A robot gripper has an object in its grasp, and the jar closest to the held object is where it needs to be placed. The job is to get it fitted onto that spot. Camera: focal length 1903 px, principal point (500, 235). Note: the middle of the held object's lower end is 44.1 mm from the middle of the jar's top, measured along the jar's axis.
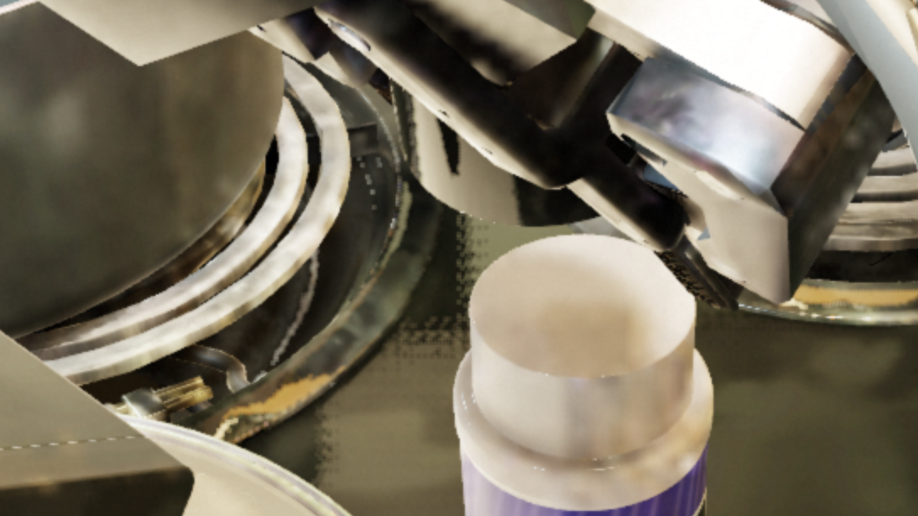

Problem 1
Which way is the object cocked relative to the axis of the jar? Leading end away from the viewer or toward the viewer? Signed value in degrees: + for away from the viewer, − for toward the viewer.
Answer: 10
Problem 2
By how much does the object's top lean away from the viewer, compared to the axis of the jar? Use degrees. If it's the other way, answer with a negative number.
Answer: -10
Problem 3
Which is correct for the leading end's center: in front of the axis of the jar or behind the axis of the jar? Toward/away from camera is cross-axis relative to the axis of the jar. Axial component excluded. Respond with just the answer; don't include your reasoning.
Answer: In front
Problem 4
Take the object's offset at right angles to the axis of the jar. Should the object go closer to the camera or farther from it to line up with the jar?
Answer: Farther
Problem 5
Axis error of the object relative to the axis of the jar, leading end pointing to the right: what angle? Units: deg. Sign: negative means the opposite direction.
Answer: 3
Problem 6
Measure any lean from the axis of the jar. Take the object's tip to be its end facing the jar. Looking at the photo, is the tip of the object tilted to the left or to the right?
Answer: To the right.
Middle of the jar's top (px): (582, 301)
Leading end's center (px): (545, 119)
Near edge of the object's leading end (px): (548, 227)
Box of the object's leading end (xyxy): [400, 22, 693, 227]
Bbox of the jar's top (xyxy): [469, 233, 695, 375]
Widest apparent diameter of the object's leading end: 294 px
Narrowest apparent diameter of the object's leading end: 203 px
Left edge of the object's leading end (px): (398, 128)
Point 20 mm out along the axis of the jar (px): (581, 204)
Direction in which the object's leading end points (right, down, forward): [0.09, 0.68, 0.73]
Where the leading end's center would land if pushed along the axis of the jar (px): (550, 345)
